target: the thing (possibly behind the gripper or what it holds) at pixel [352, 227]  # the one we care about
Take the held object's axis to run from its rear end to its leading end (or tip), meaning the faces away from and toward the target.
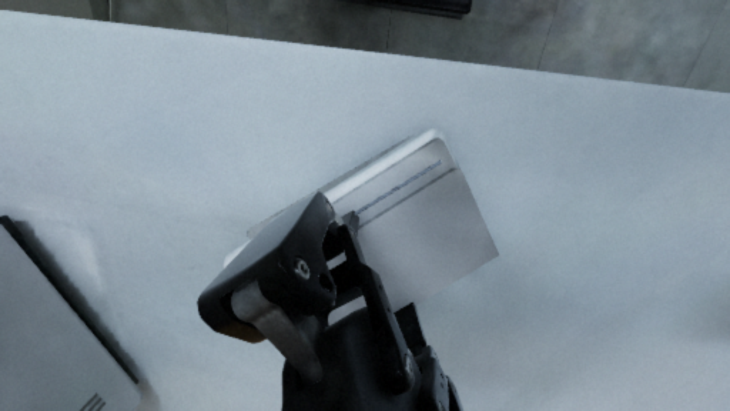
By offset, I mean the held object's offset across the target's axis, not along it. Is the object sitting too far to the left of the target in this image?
No
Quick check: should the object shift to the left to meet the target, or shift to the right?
It should shift to the left.
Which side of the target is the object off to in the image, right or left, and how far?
Right, 9.8 mm
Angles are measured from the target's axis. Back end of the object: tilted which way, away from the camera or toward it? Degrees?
Toward the camera, 6°
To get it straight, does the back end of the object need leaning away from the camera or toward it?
Away from the camera
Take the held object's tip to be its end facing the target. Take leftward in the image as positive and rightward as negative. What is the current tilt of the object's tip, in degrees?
6°
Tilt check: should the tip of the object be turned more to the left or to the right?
right
